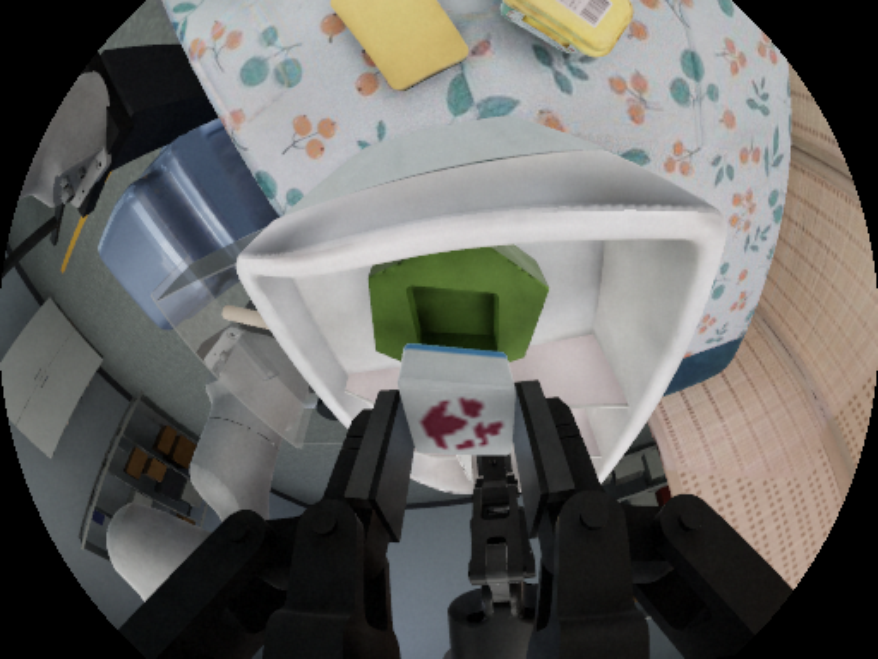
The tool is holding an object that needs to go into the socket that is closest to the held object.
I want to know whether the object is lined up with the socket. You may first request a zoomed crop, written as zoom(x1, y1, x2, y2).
zoom(300, 250, 550, 500)
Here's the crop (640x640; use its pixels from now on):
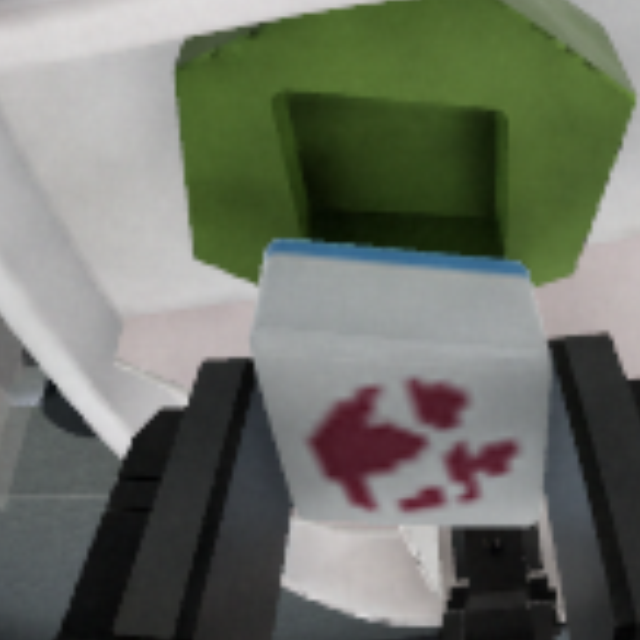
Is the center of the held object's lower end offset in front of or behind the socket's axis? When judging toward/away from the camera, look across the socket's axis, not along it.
Behind
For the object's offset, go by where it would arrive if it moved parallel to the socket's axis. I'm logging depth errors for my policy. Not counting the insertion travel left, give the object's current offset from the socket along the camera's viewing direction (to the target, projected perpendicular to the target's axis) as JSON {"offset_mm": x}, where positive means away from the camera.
{"offset_mm": 3}
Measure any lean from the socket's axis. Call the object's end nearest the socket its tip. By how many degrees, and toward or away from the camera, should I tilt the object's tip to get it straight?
12 degrees, toward the camera.
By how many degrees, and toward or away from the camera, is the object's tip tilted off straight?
12 degrees, away from the camera.
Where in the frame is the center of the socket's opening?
(399, 186)
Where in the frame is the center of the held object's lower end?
(407, 338)
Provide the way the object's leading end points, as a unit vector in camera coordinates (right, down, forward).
[0.02, -0.52, 0.86]
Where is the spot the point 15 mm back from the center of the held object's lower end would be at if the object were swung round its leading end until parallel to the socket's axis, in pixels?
(412, 442)
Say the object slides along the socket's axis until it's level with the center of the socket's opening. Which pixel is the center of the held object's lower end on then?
(399, 202)
